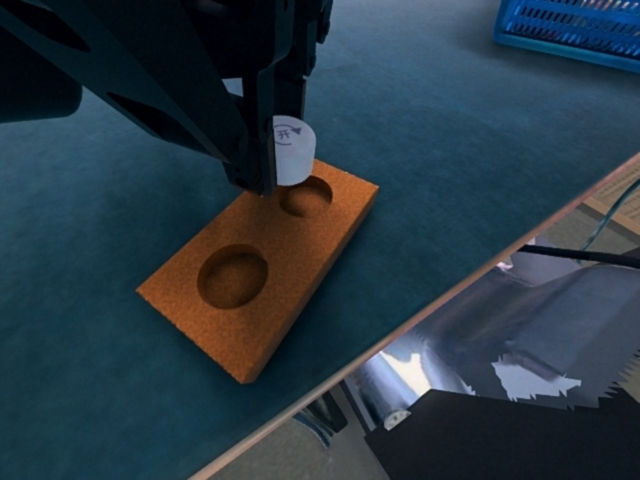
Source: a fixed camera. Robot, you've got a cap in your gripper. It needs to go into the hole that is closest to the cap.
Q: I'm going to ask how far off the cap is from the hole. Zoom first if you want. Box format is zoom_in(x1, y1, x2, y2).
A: zoom_in(200, 80, 360, 240)
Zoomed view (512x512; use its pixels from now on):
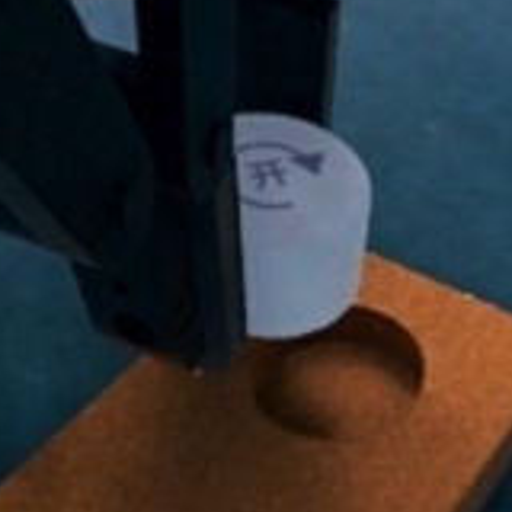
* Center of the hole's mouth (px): (335, 367)
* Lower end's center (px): (270, 268)
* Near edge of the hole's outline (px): (346, 438)
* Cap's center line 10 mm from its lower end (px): (269, 221)
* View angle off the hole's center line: 42.7°
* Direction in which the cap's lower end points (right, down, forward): [-0.14, 0.46, 0.88]
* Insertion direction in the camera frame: [0.00, 0.51, 0.86]
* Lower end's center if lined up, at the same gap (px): (326, 271)
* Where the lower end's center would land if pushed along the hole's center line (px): (286, 364)
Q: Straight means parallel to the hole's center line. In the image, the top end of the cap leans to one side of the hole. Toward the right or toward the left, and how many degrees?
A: Toward the right, 7.4°
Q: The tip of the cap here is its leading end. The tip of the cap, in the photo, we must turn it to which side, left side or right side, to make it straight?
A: right
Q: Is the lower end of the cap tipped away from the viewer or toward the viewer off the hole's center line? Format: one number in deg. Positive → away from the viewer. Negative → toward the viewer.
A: 4.4
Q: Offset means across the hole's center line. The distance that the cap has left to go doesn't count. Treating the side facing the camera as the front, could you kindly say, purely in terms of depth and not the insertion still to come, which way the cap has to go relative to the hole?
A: Toward the front
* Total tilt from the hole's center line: 8.6°
